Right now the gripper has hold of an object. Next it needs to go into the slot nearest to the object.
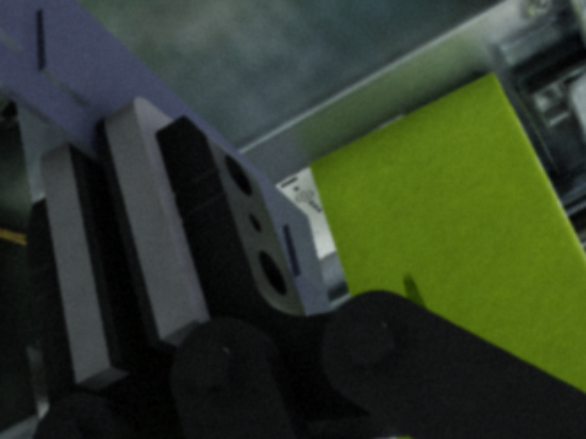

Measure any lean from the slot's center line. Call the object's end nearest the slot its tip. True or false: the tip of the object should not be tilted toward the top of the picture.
False
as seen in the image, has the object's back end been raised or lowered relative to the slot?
it's been raised.
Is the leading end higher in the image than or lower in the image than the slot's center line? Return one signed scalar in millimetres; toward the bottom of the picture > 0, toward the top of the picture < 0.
-8.4
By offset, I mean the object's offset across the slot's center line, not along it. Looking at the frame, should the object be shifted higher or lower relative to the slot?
Lower
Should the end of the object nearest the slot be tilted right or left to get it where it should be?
left
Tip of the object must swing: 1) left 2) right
1
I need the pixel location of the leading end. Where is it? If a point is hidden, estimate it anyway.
(319, 275)
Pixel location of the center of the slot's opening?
(426, 334)
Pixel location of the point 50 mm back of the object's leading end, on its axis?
(183, 158)
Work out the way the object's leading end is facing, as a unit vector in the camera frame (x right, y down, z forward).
[0.43, 0.50, 0.75]
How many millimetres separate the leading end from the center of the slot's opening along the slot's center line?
20.6 mm
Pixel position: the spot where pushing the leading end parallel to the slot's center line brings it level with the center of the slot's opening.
(358, 306)
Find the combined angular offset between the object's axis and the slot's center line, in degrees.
4.8 deg
